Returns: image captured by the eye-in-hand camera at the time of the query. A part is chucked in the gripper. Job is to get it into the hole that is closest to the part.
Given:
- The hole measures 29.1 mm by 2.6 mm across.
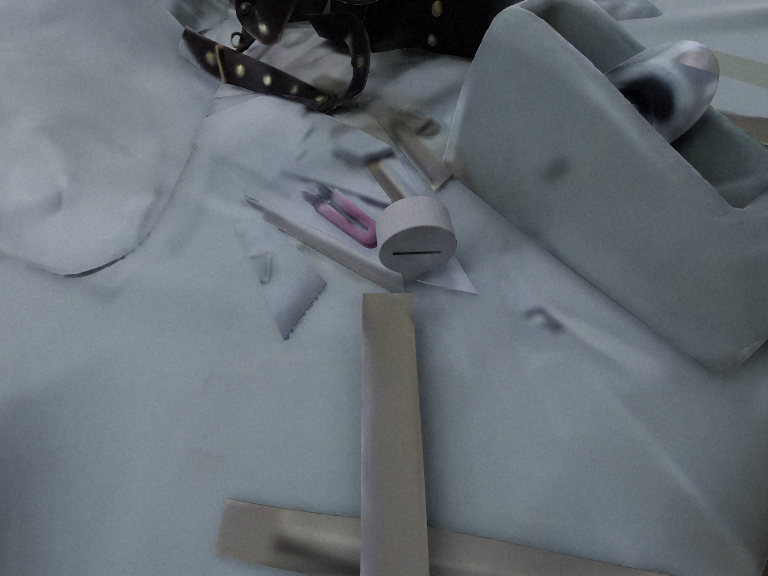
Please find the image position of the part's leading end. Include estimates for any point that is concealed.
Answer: (387, 292)
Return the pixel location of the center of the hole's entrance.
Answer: (417, 252)
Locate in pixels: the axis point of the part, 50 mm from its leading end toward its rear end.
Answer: (391, 390)
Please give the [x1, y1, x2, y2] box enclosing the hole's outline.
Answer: [392, 250, 442, 255]
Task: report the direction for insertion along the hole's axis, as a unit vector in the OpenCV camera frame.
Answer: [-0.08, -0.87, 0.48]
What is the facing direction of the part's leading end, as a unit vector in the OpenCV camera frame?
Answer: [-0.02, -0.91, 0.42]
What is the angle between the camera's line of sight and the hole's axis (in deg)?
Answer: 55°
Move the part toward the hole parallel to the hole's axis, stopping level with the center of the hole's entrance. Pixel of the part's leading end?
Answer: (384, 258)
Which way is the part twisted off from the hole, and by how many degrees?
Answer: Counterclockwise, 5°
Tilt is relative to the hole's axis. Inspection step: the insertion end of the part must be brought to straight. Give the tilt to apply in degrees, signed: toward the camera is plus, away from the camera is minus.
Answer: -4°
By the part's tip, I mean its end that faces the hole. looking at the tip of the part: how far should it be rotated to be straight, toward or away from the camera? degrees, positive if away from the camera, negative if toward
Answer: +4°
